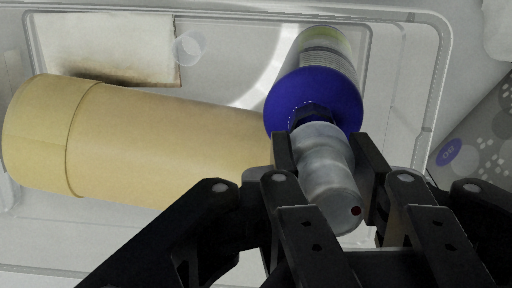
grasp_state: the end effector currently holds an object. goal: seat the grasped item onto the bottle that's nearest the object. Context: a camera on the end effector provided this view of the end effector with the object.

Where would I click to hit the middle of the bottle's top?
(313, 133)
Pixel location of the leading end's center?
(315, 151)
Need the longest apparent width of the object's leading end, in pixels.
67 px
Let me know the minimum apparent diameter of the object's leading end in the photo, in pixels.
59 px
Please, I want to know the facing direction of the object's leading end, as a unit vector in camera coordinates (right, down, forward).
[-0.04, -0.39, 0.92]
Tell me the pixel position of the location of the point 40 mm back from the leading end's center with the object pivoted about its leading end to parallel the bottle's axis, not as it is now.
(321, 203)
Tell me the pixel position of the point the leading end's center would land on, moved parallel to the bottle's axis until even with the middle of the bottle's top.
(314, 133)
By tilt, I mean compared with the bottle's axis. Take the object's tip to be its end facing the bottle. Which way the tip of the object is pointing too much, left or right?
It points too much to the left.
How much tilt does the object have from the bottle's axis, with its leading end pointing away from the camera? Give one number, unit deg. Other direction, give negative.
0.4
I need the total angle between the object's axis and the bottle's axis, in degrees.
7.2 degrees
